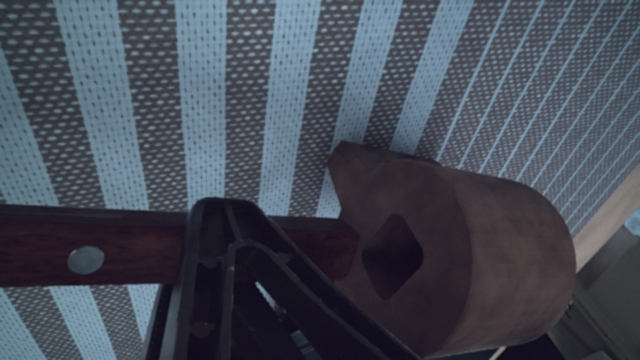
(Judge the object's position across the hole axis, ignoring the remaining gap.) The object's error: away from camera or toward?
Away from the camera.
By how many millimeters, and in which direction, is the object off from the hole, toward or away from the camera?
7.0 mm away from the camera
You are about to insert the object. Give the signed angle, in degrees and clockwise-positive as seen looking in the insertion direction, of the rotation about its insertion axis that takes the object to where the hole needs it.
+21°
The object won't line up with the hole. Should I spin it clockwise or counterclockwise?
Spin it 21° clockwise.
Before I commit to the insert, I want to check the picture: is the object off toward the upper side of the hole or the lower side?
It's off toward the upper side in the picture.
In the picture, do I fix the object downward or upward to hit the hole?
Fix it downward in the picture.
